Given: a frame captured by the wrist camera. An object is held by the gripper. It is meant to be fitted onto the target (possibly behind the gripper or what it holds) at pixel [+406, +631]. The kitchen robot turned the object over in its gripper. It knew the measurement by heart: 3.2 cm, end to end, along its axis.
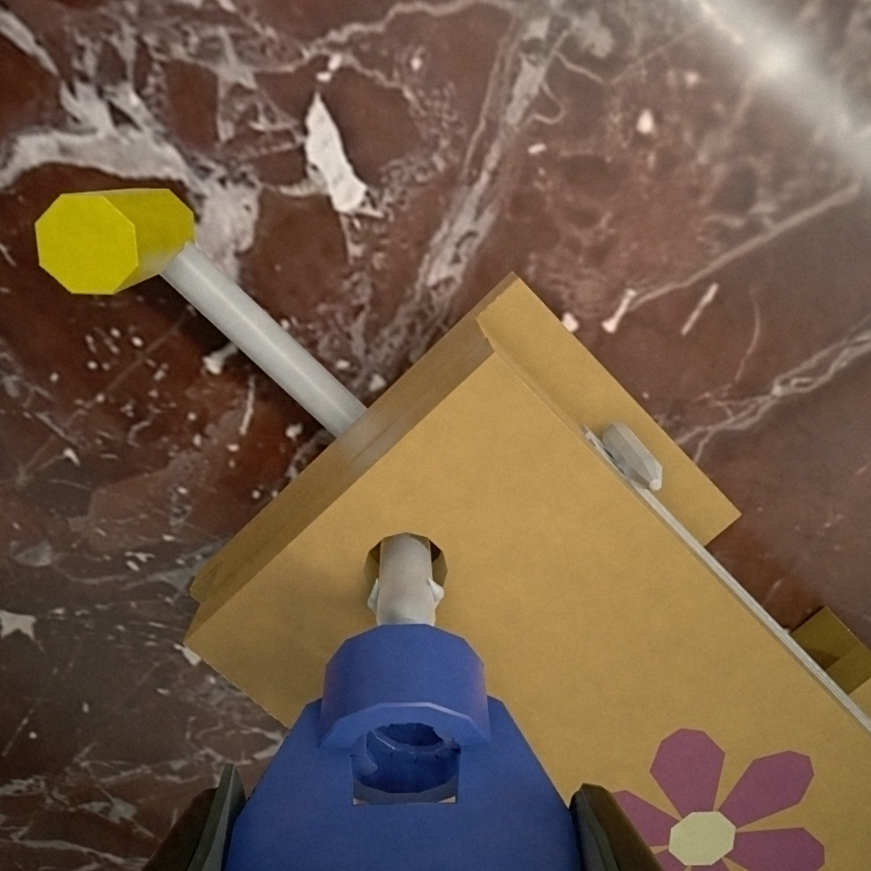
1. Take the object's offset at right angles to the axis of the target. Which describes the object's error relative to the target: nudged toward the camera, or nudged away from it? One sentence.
It's nudged toward the camera.
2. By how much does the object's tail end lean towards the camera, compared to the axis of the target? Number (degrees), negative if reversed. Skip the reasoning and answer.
-16
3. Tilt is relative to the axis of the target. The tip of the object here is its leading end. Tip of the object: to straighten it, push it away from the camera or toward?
Away
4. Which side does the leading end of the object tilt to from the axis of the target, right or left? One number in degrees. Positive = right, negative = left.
0
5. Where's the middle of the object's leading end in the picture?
(405, 674)
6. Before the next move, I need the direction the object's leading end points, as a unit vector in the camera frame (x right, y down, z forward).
[-0.03, -0.52, 0.85]
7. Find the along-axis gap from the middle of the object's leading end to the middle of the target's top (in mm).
14
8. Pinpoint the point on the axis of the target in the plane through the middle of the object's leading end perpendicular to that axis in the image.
(406, 691)
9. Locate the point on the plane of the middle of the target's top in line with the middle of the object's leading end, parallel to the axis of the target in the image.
(404, 616)
